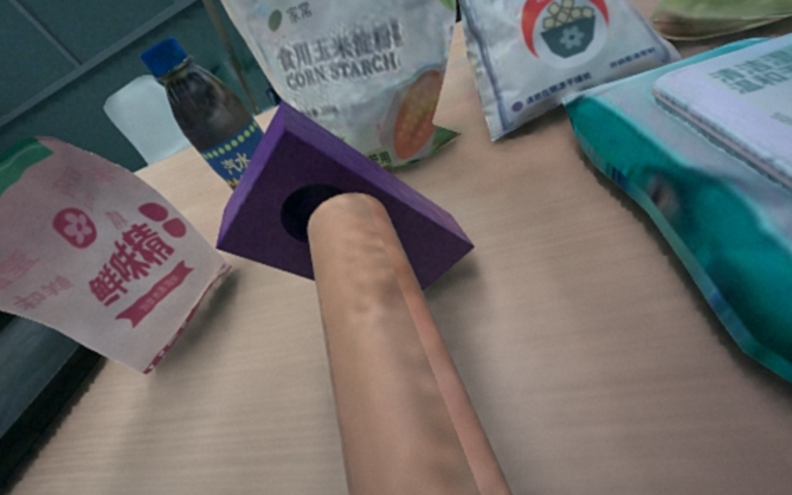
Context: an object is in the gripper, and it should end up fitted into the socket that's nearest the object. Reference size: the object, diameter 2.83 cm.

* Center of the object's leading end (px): [347, 224]
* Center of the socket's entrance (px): [318, 216]
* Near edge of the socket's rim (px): [309, 184]
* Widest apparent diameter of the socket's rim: 74 px
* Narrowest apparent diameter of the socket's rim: 60 px
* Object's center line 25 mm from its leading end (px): [364, 281]
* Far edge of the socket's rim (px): [325, 243]
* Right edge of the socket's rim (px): [354, 208]
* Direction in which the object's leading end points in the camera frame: [-0.23, -0.73, 0.64]
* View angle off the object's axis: 44°
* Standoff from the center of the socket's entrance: 17.8 mm
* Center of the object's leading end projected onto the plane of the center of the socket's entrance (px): [339, 197]
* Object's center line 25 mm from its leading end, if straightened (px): [363, 277]

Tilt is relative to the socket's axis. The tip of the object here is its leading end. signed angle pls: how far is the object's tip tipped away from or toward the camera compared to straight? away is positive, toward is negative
-4°

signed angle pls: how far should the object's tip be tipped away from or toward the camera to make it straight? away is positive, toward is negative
+4°

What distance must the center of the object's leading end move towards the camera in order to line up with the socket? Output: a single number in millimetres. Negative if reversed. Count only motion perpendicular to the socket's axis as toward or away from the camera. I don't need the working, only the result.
-6.8

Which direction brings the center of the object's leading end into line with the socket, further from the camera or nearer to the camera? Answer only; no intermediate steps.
Further

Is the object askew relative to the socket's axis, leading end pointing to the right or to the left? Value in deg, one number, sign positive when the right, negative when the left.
0

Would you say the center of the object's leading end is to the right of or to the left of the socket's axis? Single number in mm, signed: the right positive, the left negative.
10.1
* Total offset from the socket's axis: 12.2 mm
